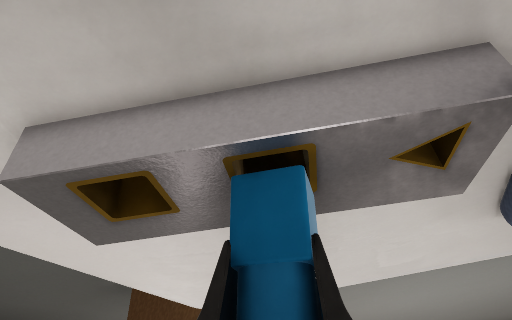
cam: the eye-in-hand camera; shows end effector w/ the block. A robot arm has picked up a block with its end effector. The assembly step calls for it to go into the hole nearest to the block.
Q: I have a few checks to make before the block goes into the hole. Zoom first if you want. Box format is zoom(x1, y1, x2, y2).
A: zoom(110, 60, 370, 320)
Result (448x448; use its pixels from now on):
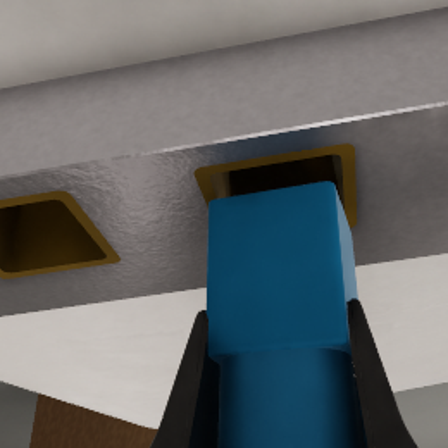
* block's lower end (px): x=283, y=219
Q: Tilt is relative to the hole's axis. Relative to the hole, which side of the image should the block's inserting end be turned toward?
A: Left
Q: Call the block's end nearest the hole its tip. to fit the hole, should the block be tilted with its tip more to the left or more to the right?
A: left
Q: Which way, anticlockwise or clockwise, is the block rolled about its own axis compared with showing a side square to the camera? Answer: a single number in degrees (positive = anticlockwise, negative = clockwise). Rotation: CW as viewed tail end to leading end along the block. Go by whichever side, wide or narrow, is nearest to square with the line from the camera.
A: +12.9
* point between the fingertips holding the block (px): x=284, y=318
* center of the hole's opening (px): x=282, y=200
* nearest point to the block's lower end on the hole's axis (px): x=284, y=218
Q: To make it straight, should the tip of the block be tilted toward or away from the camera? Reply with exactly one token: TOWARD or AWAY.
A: AWAY
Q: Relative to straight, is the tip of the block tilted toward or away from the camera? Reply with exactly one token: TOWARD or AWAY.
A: TOWARD
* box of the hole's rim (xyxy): [207, 152, 345, 239]
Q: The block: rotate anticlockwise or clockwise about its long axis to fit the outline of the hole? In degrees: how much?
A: 7.5 deg clockwise
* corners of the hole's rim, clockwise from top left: x=207, y=174, x=341, y=152, x=345, y=223, x=233, y=239
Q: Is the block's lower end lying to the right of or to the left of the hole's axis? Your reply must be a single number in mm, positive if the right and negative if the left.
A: 0
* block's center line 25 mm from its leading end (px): x=287, y=309
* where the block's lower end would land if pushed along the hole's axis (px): x=281, y=201
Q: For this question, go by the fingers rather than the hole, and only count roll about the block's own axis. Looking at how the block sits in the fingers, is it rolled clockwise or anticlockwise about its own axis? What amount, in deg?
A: 6.0 deg anticlockwise
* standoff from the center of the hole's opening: 6 mm
